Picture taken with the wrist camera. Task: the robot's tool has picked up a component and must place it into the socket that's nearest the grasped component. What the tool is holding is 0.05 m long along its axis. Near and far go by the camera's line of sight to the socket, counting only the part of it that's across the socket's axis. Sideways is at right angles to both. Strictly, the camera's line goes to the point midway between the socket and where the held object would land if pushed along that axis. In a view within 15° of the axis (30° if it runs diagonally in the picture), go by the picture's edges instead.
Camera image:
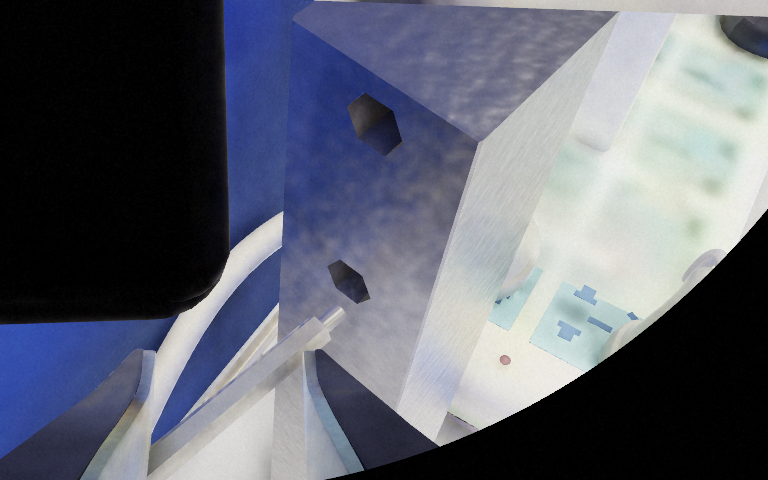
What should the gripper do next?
Swing the component's rear end 4° down in the image, pivoting on its leading end. Shift the component 2.5 mm up in the image and 1.8 mm towards the camera. Then push it straight in.

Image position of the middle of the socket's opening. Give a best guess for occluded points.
(348, 282)

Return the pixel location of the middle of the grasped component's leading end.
(340, 310)

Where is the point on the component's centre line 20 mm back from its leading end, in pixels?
(251, 385)

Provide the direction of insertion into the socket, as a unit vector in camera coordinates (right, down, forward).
[0.62, -0.59, 0.52]

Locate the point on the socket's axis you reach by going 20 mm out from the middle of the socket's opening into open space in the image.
(266, 361)

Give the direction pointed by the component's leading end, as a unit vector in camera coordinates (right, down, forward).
[0.67, -0.54, 0.51]

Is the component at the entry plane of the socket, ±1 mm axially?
No

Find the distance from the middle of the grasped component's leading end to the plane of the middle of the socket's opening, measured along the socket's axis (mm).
3.9

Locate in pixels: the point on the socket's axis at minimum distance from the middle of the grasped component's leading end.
(333, 296)

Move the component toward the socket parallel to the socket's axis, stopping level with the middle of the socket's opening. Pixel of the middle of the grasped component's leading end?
(355, 296)

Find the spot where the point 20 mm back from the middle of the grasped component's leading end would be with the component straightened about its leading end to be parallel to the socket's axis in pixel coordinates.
(257, 392)
